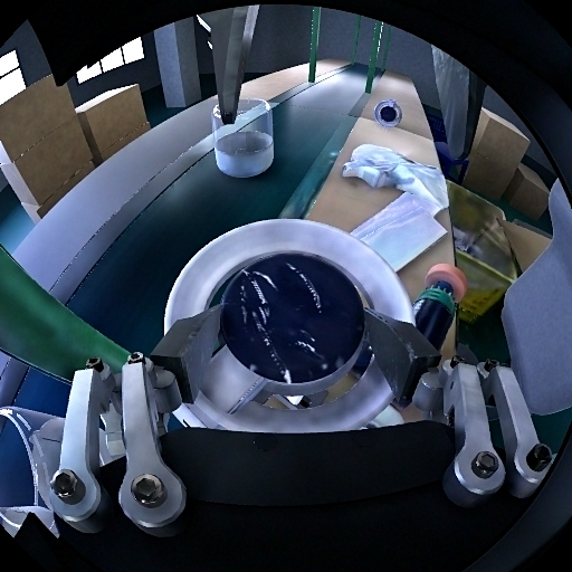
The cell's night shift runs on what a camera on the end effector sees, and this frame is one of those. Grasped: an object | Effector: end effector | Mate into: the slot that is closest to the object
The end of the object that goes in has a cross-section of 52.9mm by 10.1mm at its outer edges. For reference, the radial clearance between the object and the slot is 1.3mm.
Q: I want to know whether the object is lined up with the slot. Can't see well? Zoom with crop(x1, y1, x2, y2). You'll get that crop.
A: crop(210, 320, 330, 440)
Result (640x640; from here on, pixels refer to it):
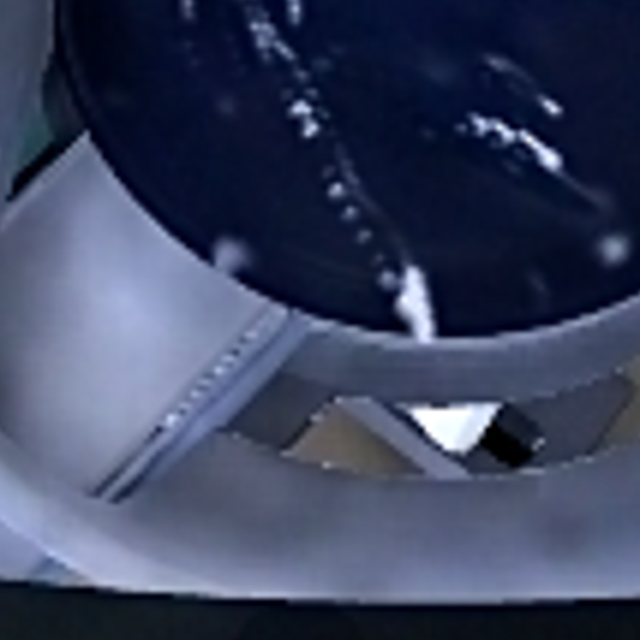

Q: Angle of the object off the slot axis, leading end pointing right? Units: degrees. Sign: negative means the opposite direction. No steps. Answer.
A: -0.9

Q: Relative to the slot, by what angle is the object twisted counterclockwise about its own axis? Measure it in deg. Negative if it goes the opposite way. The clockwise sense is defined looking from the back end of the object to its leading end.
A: -1.5

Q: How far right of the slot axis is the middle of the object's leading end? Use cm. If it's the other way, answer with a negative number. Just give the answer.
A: -1.44

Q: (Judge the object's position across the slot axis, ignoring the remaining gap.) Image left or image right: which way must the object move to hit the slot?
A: Image right

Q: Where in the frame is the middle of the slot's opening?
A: [442, 386]

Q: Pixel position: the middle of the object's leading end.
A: [383, 371]

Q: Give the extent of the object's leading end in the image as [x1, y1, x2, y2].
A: [291, 290, 478, 452]

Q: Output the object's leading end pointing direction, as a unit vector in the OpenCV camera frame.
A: [-0.04, 0.57, 0.82]

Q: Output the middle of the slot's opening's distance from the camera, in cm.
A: 33.8 cm

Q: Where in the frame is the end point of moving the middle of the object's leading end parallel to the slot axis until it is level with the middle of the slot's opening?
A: [382, 387]

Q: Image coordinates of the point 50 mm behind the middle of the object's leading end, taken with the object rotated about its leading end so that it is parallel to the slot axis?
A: [387, 326]
